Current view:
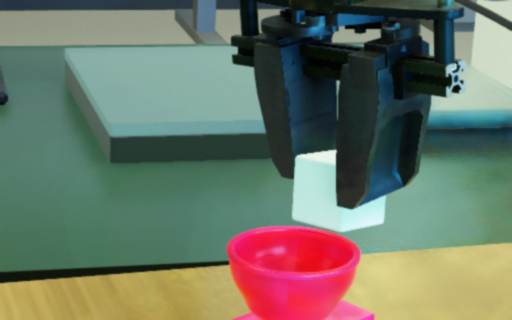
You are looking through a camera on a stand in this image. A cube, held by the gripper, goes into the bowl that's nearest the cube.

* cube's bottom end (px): (337, 222)
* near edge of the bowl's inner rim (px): (291, 271)
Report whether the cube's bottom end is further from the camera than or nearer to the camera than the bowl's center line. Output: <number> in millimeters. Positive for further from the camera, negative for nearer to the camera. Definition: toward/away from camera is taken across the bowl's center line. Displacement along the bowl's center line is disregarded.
+2.1
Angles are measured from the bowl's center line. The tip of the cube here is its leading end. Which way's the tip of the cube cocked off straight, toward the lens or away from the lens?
Toward
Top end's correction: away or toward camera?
toward
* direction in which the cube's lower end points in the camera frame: [-0.05, 0.98, 0.18]
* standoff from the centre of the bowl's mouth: 10.4 mm
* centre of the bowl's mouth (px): (293, 249)
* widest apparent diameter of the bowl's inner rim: 120 px
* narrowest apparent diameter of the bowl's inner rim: 44 px
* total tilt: 7.1 deg
